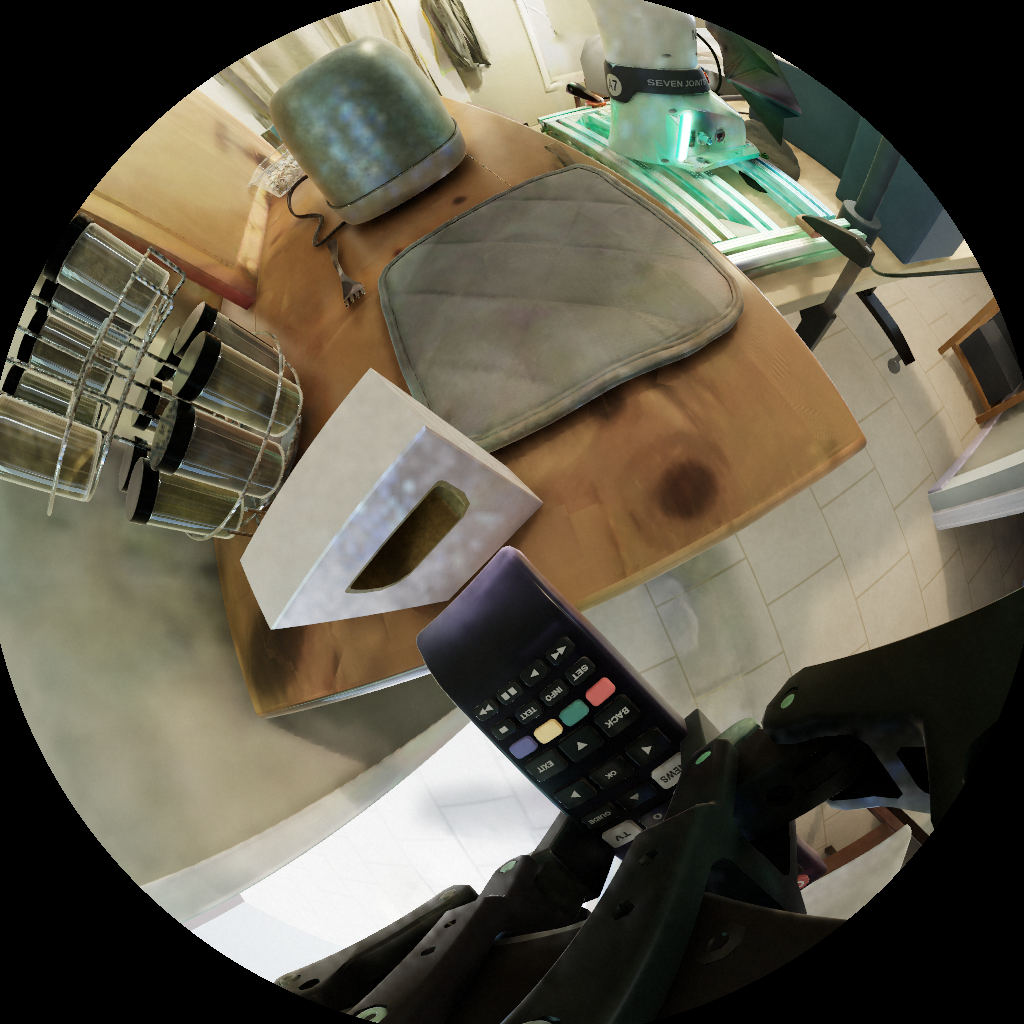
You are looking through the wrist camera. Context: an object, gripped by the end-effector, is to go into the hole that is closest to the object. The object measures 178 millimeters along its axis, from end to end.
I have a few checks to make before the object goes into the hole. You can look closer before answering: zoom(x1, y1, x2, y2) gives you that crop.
zoom(210, 440, 730, 960)
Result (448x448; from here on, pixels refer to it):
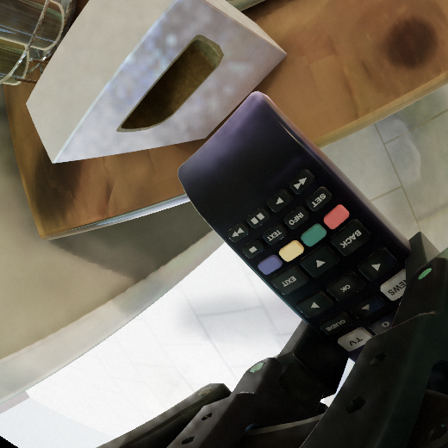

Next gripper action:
Move the object 3.4 mm left and 2.1 mm closer to the camera. Then slide it straight in.
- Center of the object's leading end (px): (219, 130)
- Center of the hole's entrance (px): (174, 89)
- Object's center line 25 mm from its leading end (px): (265, 183)
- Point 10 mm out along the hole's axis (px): (190, 109)
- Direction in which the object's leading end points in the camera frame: [-0.66, -0.69, 0.30]
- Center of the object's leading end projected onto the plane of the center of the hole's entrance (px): (183, 85)
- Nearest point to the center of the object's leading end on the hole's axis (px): (211, 135)
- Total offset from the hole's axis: 4.0 mm
